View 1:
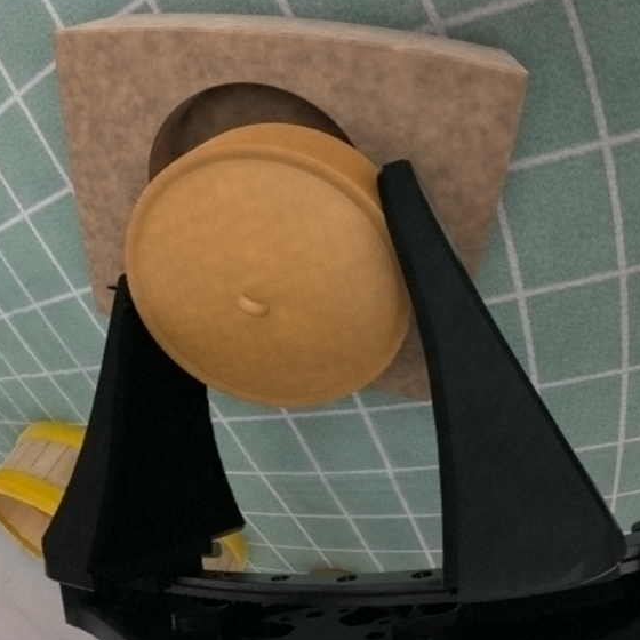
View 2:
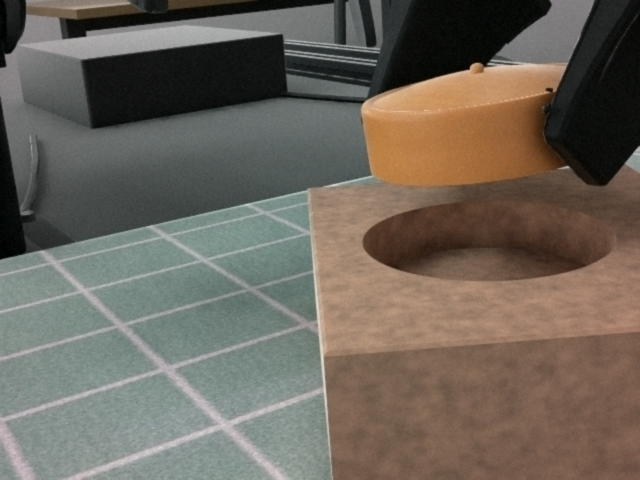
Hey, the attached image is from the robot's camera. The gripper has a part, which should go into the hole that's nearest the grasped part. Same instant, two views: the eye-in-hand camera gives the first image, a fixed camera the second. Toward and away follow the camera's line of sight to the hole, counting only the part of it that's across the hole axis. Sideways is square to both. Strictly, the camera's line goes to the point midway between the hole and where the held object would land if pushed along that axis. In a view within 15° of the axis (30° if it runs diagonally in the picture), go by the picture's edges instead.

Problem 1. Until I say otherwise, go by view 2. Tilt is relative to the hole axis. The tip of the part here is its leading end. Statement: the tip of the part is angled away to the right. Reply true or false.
true
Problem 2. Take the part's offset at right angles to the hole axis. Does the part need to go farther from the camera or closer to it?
Closer to the camera, by 14 mm.
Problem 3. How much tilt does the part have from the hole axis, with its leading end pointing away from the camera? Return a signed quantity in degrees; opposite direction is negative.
-1
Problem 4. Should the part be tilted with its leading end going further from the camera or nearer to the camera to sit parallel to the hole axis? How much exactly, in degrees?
further, 1°
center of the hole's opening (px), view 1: [252, 199]
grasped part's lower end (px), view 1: [279, 256]
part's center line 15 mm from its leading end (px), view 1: [261, 287]
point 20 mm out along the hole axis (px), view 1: [223, 236]
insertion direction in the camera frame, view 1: [0.35, -0.55, 0.76]
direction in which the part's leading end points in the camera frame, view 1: [0.31, -0.47, 0.82]
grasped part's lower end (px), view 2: [487, 153]
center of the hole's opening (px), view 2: [486, 236]
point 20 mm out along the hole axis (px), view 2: [485, 159]
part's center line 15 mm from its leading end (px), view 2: [480, 97]
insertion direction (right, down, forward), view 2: [0.07, 0.95, 0.32]
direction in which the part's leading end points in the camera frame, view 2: [0.17, 0.95, 0.28]
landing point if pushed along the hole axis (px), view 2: [487, 219]
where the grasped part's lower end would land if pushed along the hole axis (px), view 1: [300, 220]
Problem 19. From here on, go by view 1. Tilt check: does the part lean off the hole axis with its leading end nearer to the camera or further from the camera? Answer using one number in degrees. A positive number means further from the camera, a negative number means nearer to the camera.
+6
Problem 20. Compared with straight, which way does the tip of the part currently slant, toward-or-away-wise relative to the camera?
Away from the camera
